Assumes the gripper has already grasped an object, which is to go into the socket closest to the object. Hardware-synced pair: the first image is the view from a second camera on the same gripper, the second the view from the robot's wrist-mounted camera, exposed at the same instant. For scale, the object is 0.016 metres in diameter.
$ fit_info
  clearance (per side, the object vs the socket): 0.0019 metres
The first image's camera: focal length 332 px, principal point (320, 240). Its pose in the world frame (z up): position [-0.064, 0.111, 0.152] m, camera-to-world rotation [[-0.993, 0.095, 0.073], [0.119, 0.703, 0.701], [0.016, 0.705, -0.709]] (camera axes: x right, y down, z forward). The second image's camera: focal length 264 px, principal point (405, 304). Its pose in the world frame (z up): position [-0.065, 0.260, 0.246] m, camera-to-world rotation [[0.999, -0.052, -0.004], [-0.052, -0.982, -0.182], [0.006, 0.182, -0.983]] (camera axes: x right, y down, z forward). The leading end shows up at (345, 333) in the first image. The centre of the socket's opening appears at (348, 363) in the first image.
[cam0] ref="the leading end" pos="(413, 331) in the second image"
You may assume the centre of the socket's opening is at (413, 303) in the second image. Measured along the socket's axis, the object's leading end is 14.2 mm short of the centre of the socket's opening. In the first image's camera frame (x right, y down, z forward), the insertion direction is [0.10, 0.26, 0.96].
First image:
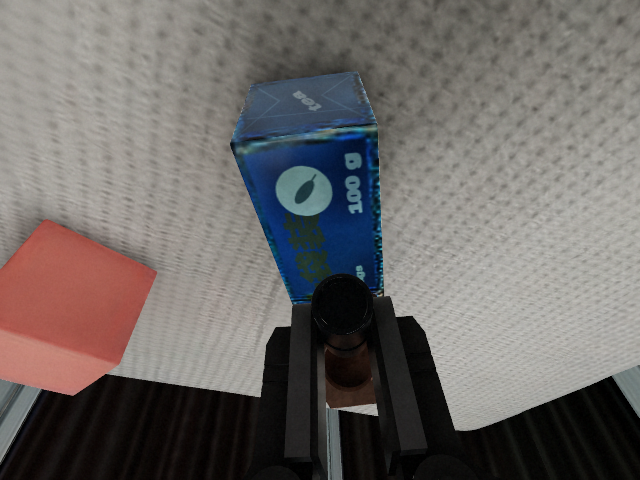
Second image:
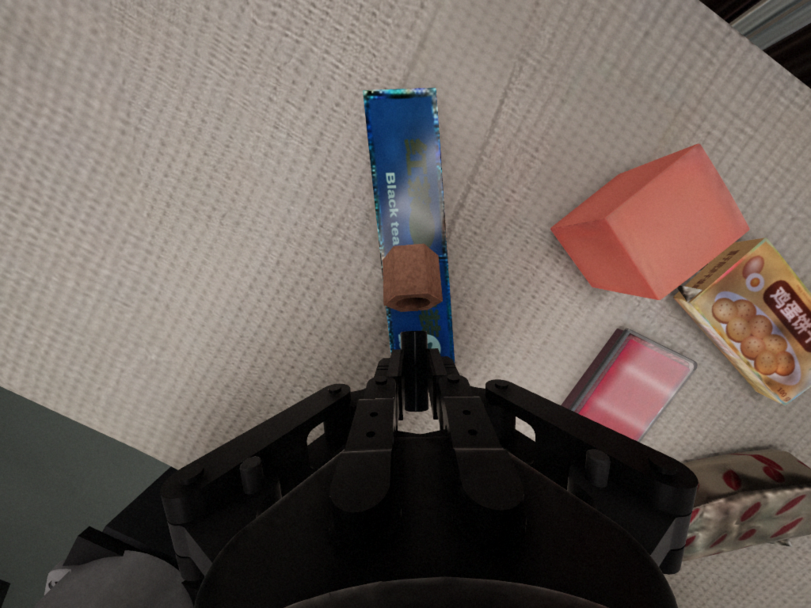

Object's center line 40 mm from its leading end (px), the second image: (416, 401)

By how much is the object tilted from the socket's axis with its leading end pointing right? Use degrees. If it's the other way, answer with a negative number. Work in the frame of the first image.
0
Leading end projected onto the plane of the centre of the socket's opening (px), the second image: (412, 309)
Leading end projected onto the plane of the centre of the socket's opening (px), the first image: (346, 333)
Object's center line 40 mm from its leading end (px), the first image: (342, 306)

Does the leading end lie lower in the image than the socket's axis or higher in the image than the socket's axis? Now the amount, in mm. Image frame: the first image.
Higher, 10.9 mm

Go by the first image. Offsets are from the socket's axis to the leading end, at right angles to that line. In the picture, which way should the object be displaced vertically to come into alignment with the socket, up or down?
Down
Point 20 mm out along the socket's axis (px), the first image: (347, 369)

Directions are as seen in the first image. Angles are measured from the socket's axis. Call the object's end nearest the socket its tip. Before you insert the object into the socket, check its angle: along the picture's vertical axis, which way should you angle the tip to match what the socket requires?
Up

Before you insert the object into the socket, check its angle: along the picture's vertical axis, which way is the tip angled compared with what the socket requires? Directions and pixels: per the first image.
Down
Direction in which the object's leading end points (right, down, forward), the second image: [-0.03, -0.98, 0.18]
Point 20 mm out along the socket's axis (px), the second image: (415, 337)

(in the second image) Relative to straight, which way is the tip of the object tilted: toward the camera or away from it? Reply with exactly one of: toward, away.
toward

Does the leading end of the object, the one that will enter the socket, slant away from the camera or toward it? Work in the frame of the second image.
toward
